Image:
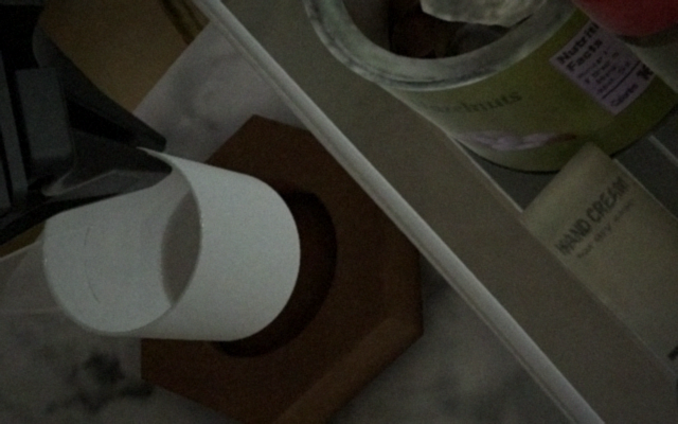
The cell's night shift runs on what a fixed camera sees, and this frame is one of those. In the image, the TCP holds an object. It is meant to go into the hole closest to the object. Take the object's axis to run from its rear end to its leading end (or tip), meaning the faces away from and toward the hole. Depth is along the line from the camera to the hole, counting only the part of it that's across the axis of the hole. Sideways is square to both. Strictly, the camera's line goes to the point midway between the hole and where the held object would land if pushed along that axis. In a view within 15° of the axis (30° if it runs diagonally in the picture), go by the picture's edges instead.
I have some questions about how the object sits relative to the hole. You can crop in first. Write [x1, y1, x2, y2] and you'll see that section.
[30, 24, 430, 424]
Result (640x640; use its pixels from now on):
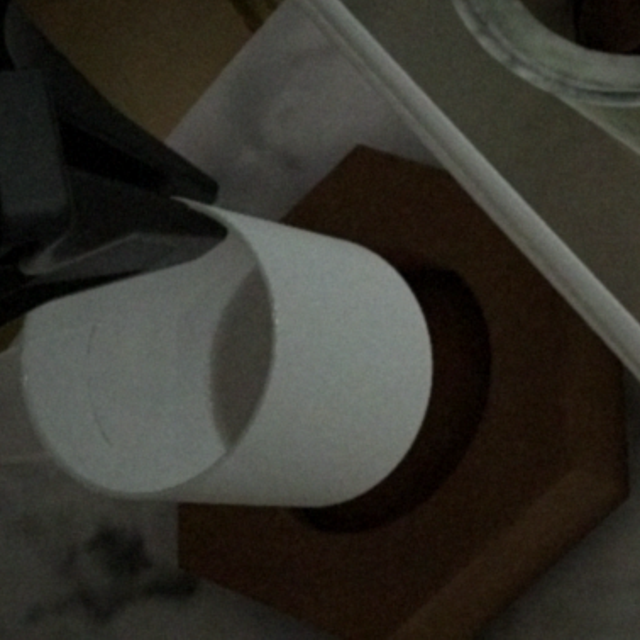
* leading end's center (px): (321, 372)
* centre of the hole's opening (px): (363, 388)
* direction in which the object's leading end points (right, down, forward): [0.50, 0.09, 0.86]
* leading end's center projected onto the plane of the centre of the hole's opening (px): (361, 393)
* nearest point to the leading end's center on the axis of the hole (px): (324, 368)
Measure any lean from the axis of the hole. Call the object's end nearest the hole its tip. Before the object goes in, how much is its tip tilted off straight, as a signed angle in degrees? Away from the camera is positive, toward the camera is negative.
+8°
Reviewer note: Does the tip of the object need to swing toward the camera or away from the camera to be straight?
The tip needs to swing 8° toward the camera.
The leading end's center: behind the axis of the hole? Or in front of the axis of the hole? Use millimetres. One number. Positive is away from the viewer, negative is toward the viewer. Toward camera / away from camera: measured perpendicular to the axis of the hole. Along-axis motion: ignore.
0.0
